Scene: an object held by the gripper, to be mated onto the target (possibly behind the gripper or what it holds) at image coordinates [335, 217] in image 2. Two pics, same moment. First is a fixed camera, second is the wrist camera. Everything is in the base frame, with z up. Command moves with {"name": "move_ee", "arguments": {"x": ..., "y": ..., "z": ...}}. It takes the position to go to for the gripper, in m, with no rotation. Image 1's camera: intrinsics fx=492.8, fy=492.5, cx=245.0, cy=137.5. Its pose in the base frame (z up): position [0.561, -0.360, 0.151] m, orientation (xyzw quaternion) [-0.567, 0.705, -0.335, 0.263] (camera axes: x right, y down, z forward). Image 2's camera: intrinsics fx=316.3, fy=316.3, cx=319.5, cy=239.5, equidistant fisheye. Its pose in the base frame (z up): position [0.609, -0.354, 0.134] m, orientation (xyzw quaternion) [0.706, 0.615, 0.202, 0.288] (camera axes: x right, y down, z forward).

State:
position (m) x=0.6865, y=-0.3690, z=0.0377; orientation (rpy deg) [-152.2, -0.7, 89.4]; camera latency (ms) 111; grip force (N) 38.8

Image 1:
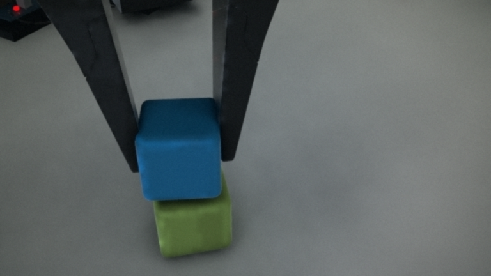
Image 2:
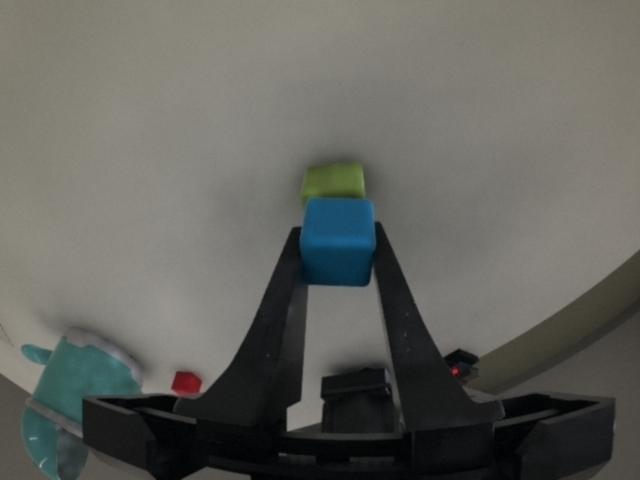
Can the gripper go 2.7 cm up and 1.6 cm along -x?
{"name": "move_ee", "arguments": {"x": 0.6705, "y": -0.3690, "z": 0.0647}}
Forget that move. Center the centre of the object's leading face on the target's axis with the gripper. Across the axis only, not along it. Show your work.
Now at x=0.6865, y=-0.3690, z=0.0377
Move by x=-0.0007, y=-0.0018, z=0.0000
x: 0.6865 - 0.0007 = 0.6858
y: -0.3690 - 0.0018 = -0.3708
z: 0.0377 + 0.0000 = 0.0377
So: {"name": "move_ee", "arguments": {"x": 0.6858, "y": -0.3708, "z": 0.0377}}
